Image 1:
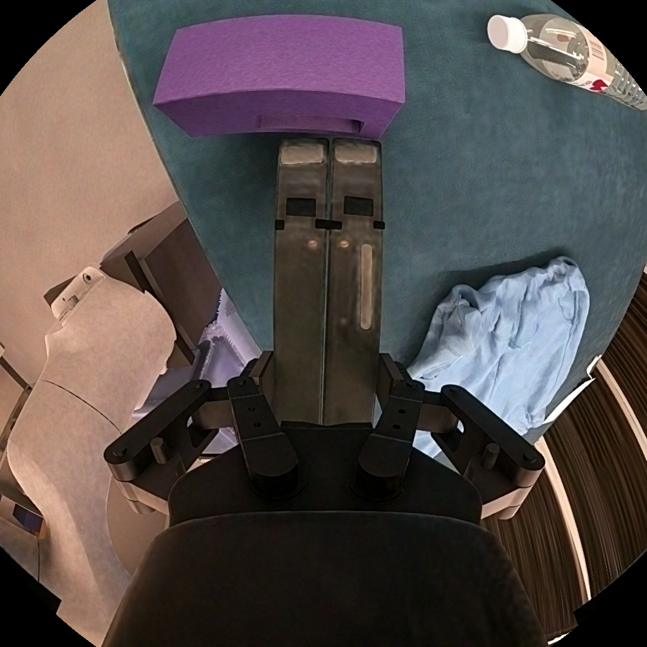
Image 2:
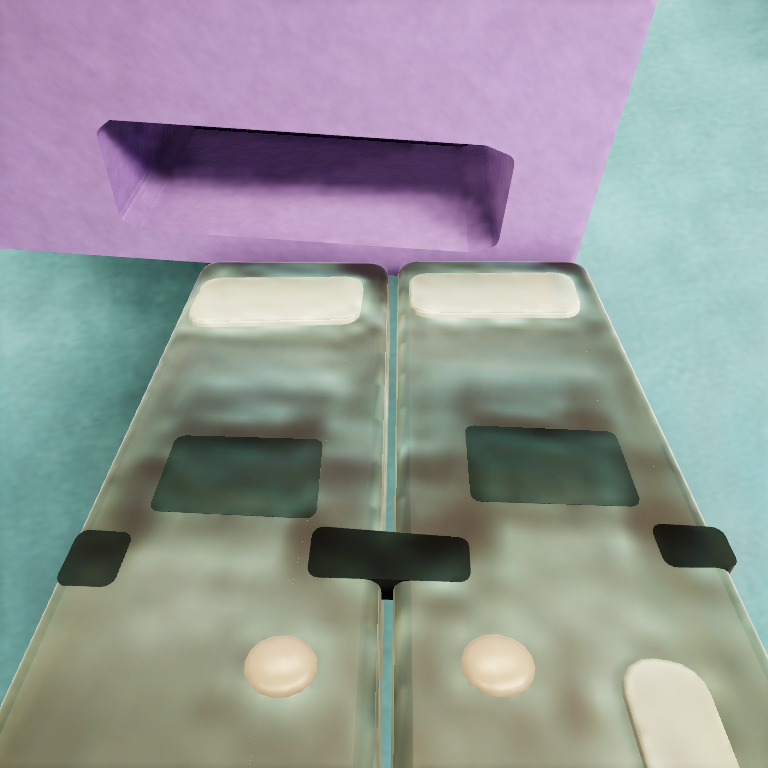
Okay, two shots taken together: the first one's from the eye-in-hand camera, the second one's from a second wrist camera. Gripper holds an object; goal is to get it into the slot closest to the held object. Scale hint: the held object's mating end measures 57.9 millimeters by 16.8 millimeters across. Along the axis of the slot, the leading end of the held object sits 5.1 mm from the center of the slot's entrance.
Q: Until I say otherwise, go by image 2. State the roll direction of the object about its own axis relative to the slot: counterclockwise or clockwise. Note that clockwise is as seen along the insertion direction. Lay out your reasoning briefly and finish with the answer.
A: Across its leading end, its midline runs from (215, 299) to (572, 299)
Matched to the slot, that would run from (214, 289) to (569, 308)
So it's rolled about 4° counterclockwise
Answer: counterclockwise

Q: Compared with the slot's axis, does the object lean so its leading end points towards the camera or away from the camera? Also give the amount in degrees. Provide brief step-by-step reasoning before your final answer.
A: If it were straight, the object would be seen about 39° from end-on
It's seen about 32° from end-on
Its back end leans 39 - 32 = 7° towards the camera, so its leading end points away from the camera
Answer: away, 7 degrees

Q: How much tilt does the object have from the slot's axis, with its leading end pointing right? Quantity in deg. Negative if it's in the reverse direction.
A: -1

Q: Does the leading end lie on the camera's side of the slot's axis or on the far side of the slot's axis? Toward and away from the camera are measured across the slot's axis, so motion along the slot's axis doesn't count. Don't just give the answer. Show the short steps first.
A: Image 2: leading end at (392, 299), slot at (307, 190)
Image 1: leading end at (330, 142), slot at (307, 122)
Let g be the gap along the axis, d the offset away from image 2's camera, and s the offset to the right in image 2
s ≈ 15.3 mm
In image 2 it looks 11.9 mm out along the axis: 0.52 g + 0.85 d - 0.13 s = 11.9
In image 1 it looks 11.0 mm out along the axis: 0.89 g + 0.45 d + 0.04 s = 11.0
Solving: g = 4.9 mm, d = 13.3 mm
Answer: far side
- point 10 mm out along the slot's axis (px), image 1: (306, 138)
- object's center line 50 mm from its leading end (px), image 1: (328, 221)
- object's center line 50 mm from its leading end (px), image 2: (387, 571)
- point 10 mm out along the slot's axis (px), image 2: (297, 228)
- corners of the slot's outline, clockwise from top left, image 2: (91, 118), (518, 147), (496, 254), (123, 228)
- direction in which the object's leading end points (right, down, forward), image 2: [0.02, -0.64, 0.77]
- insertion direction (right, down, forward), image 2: [0.05, -0.72, 0.69]
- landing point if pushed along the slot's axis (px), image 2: (394, 279)
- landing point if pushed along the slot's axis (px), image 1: (331, 134)

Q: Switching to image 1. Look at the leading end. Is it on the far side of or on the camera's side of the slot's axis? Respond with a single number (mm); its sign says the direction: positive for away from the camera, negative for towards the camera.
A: 15.1

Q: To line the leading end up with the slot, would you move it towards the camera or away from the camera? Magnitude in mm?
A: towards, 15.1 mm

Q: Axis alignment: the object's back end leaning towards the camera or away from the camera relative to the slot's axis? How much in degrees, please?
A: towards, 7 degrees
